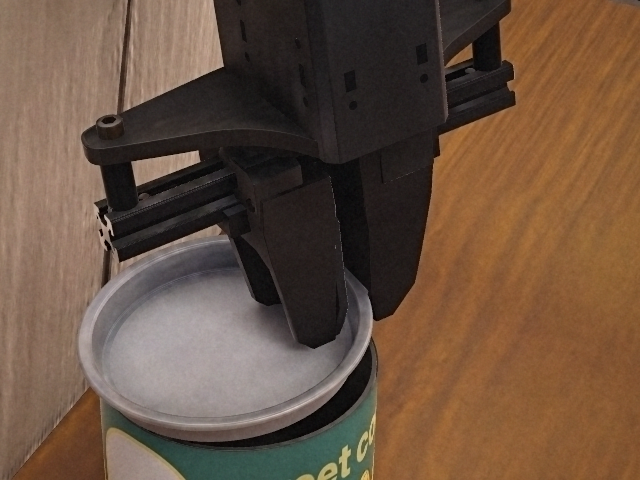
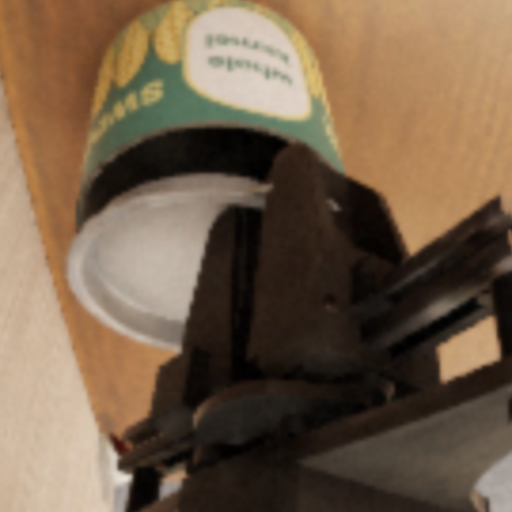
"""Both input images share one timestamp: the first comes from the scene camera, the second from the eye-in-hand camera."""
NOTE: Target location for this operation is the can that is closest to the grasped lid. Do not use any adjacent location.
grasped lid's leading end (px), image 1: (228, 352)
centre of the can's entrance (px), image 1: (238, 359)
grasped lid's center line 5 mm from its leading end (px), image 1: (225, 335)
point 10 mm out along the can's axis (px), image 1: (237, 325)
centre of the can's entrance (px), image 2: (214, 227)
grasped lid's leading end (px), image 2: (214, 258)
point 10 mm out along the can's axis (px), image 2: (215, 259)
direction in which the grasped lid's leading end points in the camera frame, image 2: [0.04, -0.66, 0.75]
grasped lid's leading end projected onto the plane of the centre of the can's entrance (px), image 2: (213, 240)
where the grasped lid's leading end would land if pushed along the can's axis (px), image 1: (228, 371)
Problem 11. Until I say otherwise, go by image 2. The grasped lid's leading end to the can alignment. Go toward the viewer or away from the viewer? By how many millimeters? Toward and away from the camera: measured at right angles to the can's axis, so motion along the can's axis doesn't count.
toward, 4.6 mm
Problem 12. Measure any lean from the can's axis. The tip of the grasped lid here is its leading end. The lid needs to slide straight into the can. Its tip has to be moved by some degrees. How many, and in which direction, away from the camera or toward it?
4.2 degrees, away from the camera.
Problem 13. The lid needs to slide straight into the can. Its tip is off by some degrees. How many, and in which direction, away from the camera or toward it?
4.2 degrees, toward the camera.
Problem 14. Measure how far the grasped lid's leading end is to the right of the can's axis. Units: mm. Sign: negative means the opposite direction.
-0.3
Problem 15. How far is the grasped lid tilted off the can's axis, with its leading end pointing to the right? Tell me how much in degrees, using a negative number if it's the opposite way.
4.3
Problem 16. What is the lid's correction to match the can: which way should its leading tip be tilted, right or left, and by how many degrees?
Left, 4.3 degrees
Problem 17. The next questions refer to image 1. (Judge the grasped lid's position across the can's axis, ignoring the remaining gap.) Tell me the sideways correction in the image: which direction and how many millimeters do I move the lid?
Right, 2.3 mm
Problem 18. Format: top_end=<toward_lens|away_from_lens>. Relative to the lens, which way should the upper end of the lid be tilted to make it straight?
top_end=away_from_lens
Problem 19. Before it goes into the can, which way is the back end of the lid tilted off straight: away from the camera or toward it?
The back end is tilted 1.9° toward the camera.
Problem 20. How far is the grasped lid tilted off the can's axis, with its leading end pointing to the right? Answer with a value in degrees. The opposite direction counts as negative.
5.7
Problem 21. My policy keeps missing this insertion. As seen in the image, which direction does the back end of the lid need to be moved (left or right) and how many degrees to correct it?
Right, 5.7 degrees
